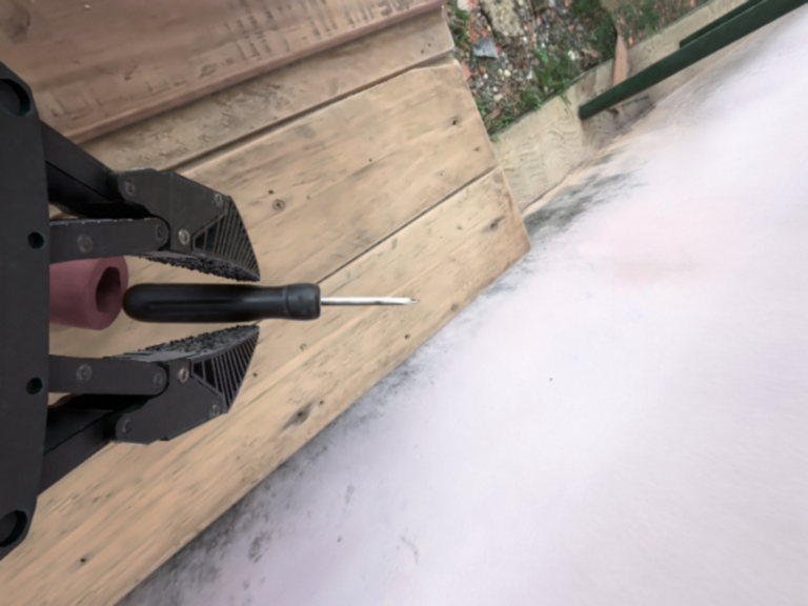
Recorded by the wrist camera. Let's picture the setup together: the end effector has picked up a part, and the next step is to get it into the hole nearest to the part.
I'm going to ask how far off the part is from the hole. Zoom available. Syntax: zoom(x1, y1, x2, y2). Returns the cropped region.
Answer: zoom(60, 170, 320, 430)
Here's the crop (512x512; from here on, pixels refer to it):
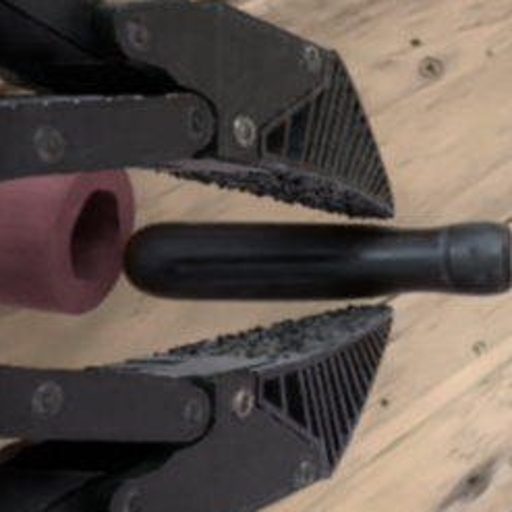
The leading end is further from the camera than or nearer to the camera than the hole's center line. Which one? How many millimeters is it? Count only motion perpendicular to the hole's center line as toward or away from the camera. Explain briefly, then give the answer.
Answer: Leading end at [126, 259], hole at [96, 236]
Gap along the axis ≈ 2.8 mm
Pushed straight in, it lands at [112, 257]
Its miss has a component of 21.0 px further from the camera
Scale that way ≈ 2.09 px/mm
Offset = 21.0 / 2.09 = 10.0 mm
So: further, 10.0 mm
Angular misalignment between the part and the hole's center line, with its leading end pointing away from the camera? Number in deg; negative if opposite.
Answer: 3
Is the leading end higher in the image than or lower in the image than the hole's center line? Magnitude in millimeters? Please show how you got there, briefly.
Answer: Leading end at [126, 259], hole at [96, 236]
Gap along the axis ≈ 2.8 mm
Pushed straight in, it lands at [112, 257]
Its miss has a component of 18.5 px toward the bottom of the picture
Scale that way ≈ 4.36 px/mm
Offset = 18.5 / 4.36 = 4.2 mm
So: lower, 4.2 mm
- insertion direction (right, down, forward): [-0.96, -0.17, -0.21]
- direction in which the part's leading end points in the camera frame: [-0.98, 0.00, -0.18]
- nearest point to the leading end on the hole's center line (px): [110, 238]
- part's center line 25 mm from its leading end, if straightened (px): [239, 277]
